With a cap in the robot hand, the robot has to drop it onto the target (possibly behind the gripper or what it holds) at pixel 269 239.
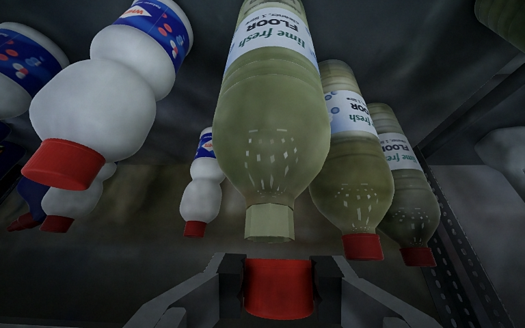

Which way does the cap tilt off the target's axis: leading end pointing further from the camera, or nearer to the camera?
Nearer
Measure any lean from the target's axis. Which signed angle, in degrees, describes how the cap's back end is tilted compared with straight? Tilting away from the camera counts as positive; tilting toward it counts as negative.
+3°
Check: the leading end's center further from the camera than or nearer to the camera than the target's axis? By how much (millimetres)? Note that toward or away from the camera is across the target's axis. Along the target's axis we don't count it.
Can't tell exactly from this view: somewhere between 7.0 mm nearer and 7.0 mm further. I'd look again from closer, or from another side.
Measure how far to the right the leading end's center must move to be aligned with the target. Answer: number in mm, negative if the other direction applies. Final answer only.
-4.2
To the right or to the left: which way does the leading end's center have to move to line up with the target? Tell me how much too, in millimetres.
Left, 4.2 mm
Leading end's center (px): (277, 259)
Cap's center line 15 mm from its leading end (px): (278, 298)
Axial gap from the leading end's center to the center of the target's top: 8.6 mm
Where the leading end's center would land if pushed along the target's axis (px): (277, 239)
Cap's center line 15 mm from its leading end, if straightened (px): (278, 298)
